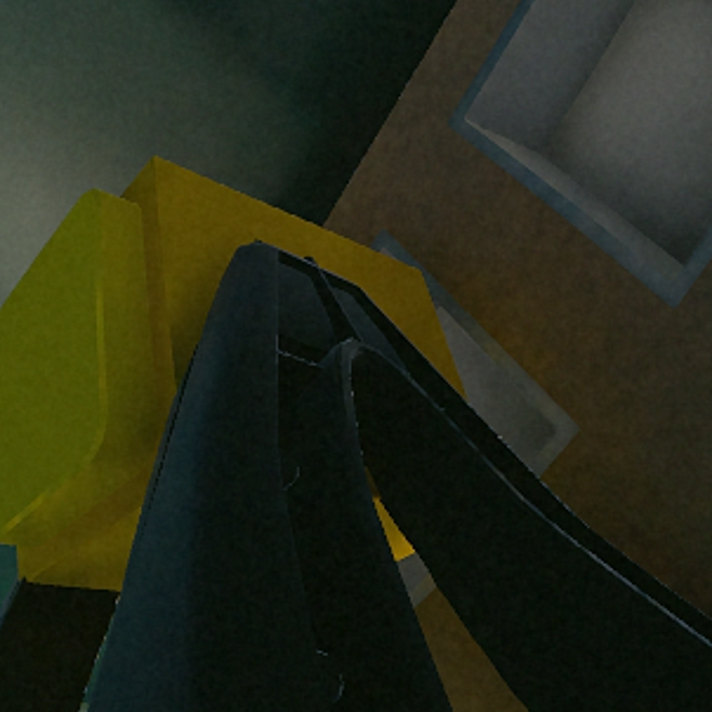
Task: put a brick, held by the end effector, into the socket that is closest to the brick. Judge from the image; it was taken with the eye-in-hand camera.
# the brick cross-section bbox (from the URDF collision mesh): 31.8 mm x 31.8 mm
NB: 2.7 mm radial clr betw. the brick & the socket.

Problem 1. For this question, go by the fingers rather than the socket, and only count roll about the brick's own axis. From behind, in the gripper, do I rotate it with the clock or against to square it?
against
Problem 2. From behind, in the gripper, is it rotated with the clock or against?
with
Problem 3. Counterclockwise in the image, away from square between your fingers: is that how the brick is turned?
No
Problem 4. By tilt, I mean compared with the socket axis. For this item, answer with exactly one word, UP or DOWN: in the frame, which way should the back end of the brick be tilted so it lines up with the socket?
DOWN
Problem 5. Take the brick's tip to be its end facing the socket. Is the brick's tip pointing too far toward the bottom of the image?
Yes
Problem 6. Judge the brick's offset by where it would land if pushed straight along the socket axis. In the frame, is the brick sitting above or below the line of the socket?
Below
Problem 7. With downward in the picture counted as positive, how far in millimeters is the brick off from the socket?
+1.1 mm
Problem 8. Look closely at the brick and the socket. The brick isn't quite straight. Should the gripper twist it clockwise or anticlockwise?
anticlockwise
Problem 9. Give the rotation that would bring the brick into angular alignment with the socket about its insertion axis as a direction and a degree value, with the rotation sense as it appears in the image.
anticlockwise 17.3 deg
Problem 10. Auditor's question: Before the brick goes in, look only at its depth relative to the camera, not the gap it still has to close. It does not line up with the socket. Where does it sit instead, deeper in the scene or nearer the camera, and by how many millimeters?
Nearer the camera, 5.1 mm
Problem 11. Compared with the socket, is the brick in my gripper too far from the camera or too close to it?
It's too close to the camera.
